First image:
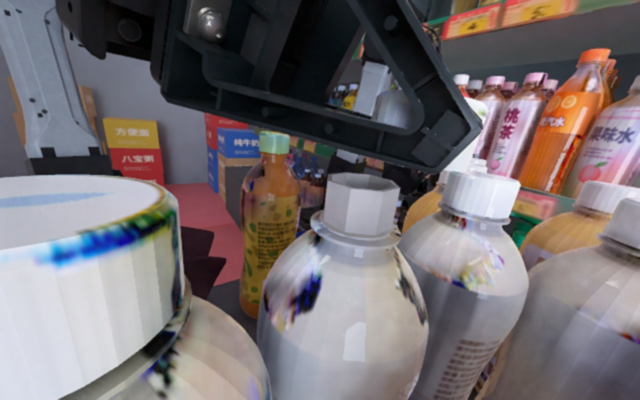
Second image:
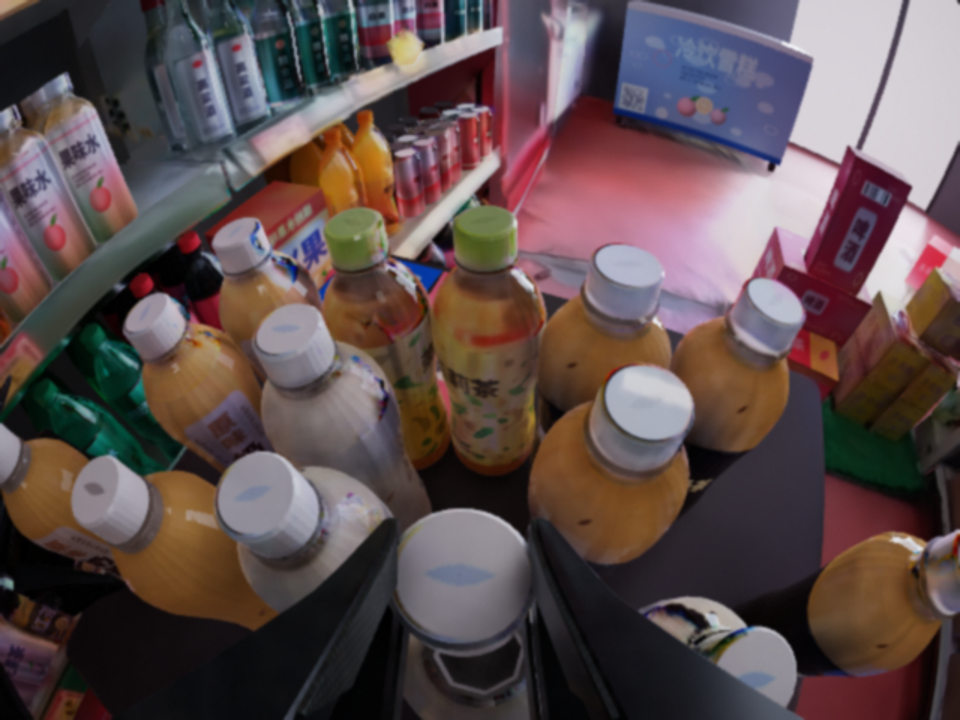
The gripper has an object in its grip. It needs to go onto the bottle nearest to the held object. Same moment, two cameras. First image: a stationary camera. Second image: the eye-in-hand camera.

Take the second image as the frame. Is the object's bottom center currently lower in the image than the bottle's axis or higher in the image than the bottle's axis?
Higher
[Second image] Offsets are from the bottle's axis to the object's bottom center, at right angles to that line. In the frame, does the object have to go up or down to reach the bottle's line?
It has to go down in the frame.
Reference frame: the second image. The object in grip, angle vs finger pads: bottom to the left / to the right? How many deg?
2 degrees right
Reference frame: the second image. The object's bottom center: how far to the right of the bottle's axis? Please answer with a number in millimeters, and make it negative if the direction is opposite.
-4
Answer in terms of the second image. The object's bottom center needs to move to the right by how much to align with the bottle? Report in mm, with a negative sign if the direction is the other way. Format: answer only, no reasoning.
4
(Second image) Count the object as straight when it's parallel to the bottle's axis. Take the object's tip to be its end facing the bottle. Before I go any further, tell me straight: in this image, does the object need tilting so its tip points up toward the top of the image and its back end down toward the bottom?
Yes
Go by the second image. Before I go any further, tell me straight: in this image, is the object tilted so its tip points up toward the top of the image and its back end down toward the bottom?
No
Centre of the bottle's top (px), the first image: [362, 180]
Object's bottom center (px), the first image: [411, 161]
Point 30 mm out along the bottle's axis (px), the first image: [377, 85]
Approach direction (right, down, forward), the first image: [-0.10, 0.94, 0.32]
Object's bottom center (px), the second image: [464, 593]
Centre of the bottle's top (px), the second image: [480, 651]
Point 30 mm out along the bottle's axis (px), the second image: [480, 648]
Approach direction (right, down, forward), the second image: [0.00, 0.63, 0.78]
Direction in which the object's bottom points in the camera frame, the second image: [0.02, 0.67, 0.74]
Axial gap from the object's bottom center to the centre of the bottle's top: 9 mm
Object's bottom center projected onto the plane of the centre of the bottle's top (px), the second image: [465, 598]
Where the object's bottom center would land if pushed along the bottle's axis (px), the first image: [405, 187]
